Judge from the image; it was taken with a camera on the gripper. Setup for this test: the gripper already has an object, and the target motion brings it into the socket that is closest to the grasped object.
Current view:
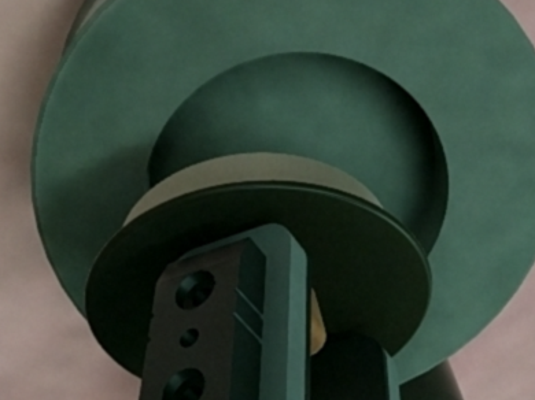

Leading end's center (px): x=255, y=253
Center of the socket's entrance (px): x=296, y=203
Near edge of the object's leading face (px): x=240, y=151
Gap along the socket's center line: 17.3 mm
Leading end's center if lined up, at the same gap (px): x=302, y=244
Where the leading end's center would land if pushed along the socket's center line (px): x=252, y=212
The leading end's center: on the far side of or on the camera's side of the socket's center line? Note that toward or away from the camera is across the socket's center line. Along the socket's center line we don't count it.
Far side
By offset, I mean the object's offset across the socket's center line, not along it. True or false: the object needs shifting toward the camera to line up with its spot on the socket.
True
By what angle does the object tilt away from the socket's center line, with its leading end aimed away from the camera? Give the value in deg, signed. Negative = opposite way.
-19
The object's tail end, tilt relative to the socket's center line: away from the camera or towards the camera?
Away
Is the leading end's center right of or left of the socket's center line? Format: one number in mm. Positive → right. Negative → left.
-8.9
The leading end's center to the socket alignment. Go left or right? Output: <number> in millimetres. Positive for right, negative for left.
8.9
